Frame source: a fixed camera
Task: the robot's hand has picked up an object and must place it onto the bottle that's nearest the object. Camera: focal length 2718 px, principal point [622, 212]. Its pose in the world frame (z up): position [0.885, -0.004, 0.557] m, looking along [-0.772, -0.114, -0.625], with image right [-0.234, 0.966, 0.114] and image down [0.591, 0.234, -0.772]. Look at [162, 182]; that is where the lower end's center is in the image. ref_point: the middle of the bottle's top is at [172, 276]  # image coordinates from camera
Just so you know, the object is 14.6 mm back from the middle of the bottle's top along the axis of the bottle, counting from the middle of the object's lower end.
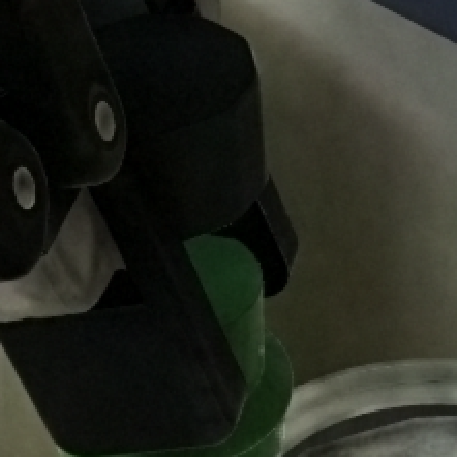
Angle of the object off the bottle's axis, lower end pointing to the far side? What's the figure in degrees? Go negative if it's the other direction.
-1

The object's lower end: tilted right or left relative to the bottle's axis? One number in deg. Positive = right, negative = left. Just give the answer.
6

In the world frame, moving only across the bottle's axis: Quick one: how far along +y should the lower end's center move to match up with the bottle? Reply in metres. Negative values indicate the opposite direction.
0.001

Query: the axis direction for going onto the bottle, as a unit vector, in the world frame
[0.00, 0.00, -1.00]

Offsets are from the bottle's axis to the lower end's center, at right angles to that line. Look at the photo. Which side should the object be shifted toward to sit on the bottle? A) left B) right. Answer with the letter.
B

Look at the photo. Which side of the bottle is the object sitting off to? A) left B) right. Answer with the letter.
A

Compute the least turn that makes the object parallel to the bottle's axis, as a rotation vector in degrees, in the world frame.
[-6, -1, 0]

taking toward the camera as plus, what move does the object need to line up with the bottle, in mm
-1 mm

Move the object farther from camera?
Yes
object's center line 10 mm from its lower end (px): [153, 106]
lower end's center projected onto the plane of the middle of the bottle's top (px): [161, 284]
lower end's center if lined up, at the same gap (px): [173, 174]
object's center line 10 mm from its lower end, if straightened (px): [163, 107]
